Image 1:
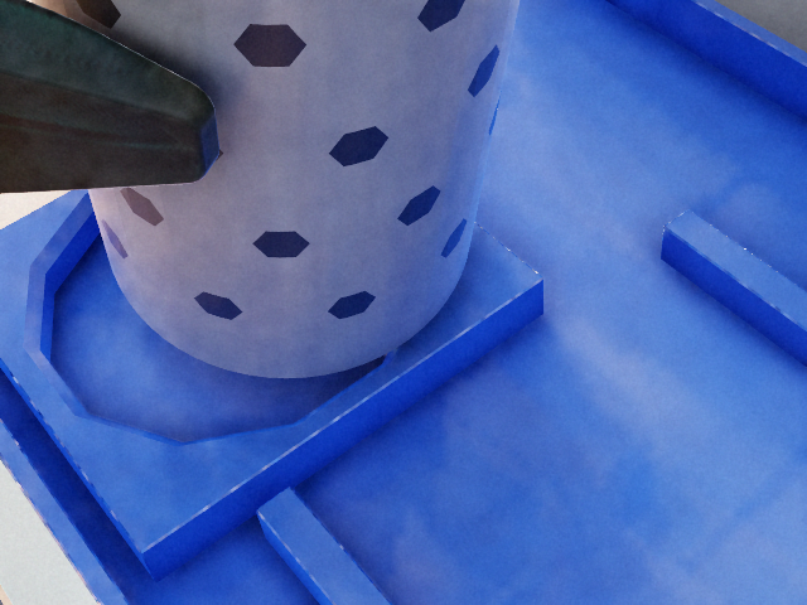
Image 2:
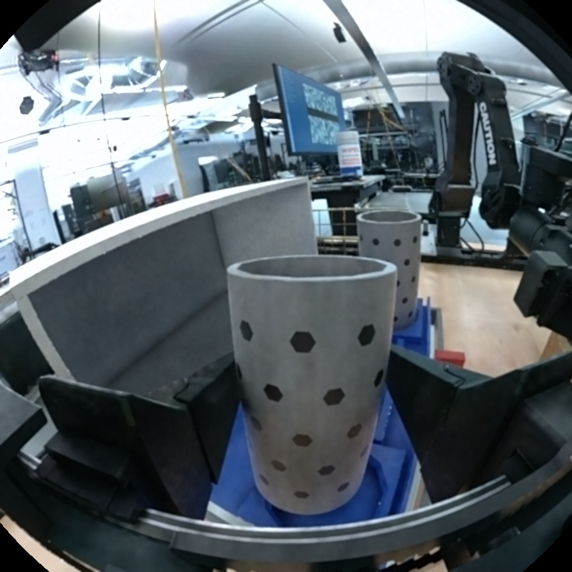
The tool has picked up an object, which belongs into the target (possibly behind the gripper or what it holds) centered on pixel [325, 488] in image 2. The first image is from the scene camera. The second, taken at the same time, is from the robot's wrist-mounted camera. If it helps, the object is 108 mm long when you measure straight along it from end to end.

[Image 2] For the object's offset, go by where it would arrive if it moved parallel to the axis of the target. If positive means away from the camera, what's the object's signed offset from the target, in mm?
+10.1 mm

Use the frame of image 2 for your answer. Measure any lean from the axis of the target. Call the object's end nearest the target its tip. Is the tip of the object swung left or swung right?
It's swung left.

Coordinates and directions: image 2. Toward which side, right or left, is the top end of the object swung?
right

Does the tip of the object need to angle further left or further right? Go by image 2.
Further right

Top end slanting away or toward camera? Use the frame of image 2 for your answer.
away

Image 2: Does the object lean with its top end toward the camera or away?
away

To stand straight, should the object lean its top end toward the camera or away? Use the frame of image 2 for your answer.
toward

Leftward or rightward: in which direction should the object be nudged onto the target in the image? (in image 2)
Rightward
